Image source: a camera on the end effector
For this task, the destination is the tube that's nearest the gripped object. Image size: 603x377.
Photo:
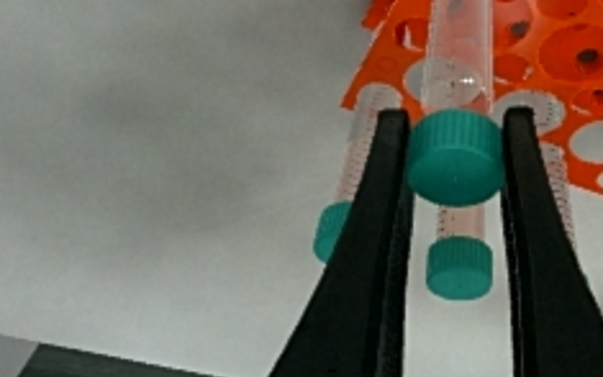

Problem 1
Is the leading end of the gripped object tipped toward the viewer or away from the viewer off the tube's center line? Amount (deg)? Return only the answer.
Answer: away, 1°
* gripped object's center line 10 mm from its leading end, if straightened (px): [455, 178]
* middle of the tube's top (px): [456, 104]
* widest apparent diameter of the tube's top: 73 px
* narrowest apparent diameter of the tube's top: 49 px
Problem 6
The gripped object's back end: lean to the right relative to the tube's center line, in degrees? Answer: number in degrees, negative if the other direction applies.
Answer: 0
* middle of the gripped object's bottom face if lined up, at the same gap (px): [455, 123]
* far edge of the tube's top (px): [455, 128]
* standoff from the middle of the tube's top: 5.6 mm
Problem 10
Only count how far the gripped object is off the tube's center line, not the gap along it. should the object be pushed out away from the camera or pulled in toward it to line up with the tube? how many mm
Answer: pulled in toward the camera, 5.6 mm
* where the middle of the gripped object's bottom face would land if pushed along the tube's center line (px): [458, 120]
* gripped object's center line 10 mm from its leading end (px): [455, 178]
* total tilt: 1°
